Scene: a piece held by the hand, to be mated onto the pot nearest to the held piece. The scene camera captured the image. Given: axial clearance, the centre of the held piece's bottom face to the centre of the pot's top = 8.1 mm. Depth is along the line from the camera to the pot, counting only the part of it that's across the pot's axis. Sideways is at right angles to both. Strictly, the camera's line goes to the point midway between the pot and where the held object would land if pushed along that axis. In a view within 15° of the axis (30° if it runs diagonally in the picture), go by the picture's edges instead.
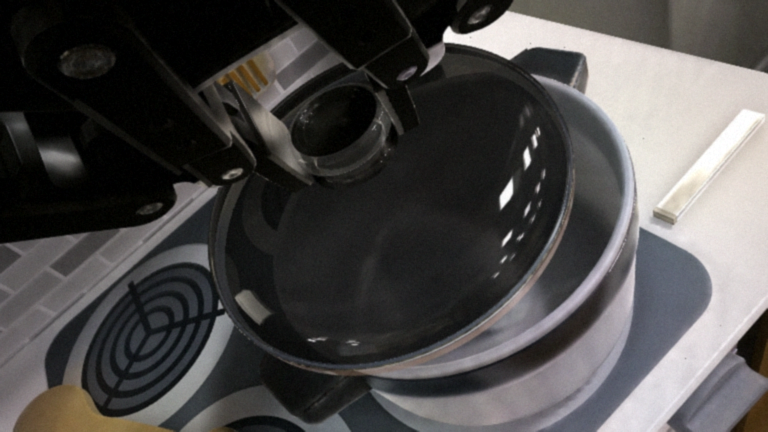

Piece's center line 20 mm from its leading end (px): [354, 153]
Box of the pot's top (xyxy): [272, 70, 631, 374]
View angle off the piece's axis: 44°
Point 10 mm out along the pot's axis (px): [418, 176]
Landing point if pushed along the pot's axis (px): [388, 205]
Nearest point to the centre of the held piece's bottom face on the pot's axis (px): [420, 180]

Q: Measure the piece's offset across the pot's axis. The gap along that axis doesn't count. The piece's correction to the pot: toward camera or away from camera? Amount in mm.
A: Toward camera, 6.2 mm.

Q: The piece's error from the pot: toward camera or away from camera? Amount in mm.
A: Away from camera, 6.2 mm.

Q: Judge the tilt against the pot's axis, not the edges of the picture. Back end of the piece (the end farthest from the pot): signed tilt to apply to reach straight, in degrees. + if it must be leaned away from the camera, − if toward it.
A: 4°
